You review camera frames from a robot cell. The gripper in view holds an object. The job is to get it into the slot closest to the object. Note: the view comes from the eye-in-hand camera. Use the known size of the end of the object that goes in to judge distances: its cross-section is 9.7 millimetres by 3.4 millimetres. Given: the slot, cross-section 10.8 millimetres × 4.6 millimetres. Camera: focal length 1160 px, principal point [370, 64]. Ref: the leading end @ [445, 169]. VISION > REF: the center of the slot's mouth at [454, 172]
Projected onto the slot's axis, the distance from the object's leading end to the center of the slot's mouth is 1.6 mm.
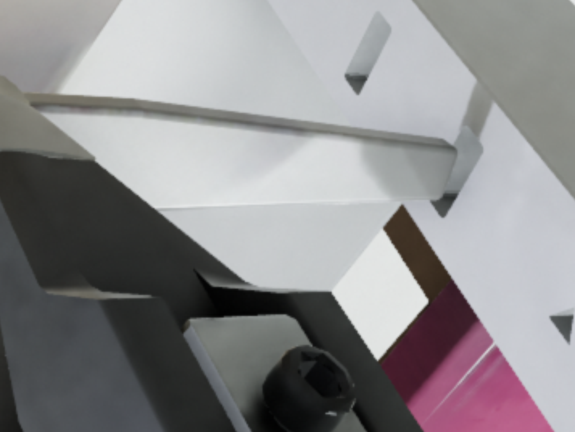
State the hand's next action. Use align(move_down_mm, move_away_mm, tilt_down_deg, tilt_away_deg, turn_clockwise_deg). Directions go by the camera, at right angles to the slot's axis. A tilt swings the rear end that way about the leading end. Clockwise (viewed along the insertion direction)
align(0.3, 0.2, 0, 0, 15)
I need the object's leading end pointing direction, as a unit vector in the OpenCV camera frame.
[0.81, 0.09, 0.59]
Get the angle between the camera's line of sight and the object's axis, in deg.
50 degrees
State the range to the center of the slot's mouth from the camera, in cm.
13.4 cm
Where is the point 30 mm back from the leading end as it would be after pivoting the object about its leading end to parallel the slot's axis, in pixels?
[212, 159]
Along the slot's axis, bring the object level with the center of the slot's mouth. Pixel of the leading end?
[455, 169]
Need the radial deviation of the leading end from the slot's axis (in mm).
0.4 mm
